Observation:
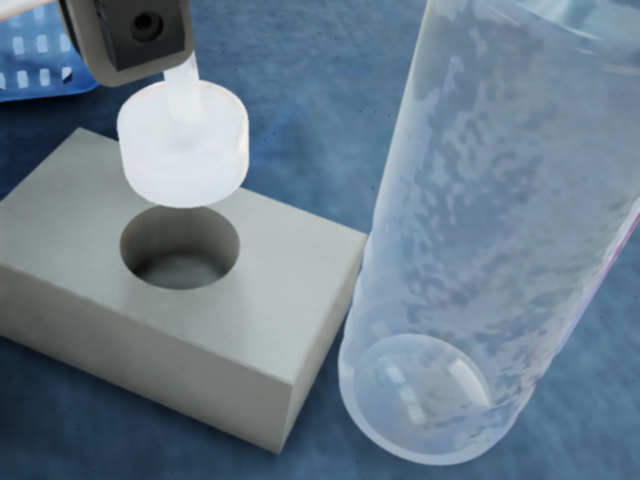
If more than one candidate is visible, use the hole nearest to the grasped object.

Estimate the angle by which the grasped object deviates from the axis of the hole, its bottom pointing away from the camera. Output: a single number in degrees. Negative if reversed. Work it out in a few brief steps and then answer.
Bottom at (187, 168)
30 mm back along its center line: (177, 68)
If it were straight, that would be at (189, 68)
The difference has a component of 0.3 px closer to the camera
At about 2.59 px/mm, that's 0.3 / 2.59 = 0.1 mm
Its tail end leans asin(0.1 / 30) = 0° that way
=> 0
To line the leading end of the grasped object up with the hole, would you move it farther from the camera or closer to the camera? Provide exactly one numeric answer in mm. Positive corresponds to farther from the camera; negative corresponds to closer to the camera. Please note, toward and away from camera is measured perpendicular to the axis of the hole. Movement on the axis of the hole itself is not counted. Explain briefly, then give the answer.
Bottom at (187, 168), hole at (180, 244)
Gap along the axis ≈ 24.8 mm
Pushed straight in, it lands at (186, 235)
Its miss has a component of 8.2 px farther from the camera
Scale that way ≈ 2.66 px/mm
Offset = 8.2 / 2.66 = 3.1 mm
=> -3.1
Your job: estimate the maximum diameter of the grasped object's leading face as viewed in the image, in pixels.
122 px
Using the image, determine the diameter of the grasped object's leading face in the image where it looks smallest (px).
81 px
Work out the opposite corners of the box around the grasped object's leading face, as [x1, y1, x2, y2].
[126, 129, 248, 211]
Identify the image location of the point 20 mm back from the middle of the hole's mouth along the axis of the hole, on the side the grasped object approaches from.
(181, 190)
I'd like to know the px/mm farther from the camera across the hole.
2.7
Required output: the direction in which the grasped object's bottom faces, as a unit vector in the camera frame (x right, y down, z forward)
[-0.05, 0.68, 0.73]
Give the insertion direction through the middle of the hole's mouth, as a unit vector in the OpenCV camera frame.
[-0.13, 0.68, 0.72]
